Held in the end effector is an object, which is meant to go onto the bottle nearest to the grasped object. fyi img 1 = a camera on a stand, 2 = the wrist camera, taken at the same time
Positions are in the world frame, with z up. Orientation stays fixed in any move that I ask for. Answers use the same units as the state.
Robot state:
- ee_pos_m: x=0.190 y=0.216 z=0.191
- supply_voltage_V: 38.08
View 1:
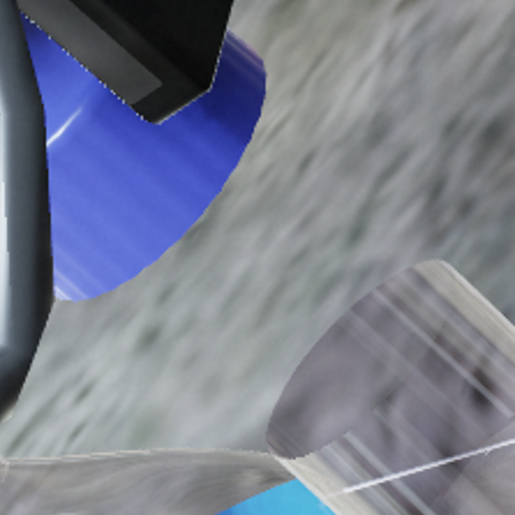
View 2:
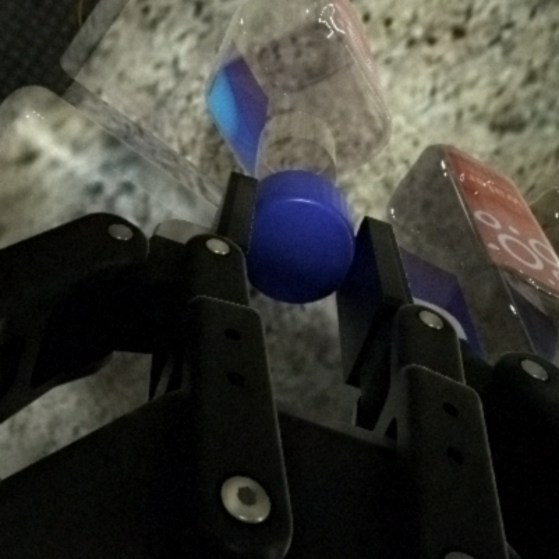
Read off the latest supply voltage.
38.08 V
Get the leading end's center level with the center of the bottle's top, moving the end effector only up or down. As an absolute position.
x=0.190 y=0.216 z=0.162
